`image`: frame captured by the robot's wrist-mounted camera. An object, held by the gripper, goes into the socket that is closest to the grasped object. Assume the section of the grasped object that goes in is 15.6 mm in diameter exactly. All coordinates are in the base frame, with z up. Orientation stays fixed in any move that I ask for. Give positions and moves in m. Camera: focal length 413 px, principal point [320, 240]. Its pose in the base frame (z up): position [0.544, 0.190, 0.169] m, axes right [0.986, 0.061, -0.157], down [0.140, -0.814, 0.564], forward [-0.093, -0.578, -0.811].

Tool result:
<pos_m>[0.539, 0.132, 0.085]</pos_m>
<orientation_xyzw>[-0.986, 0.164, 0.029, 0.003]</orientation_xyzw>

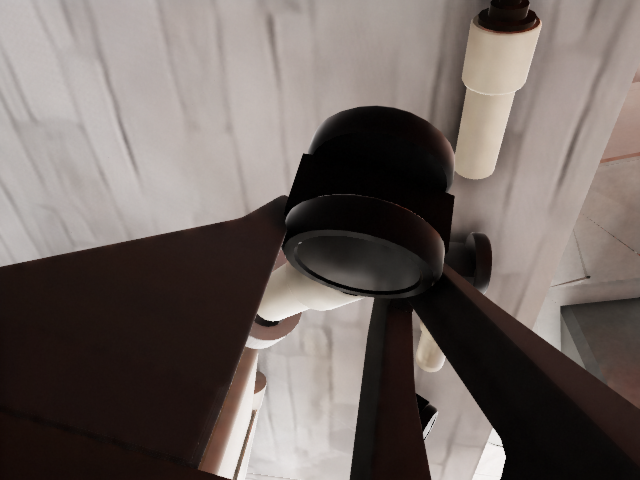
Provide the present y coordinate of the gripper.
0.132 m
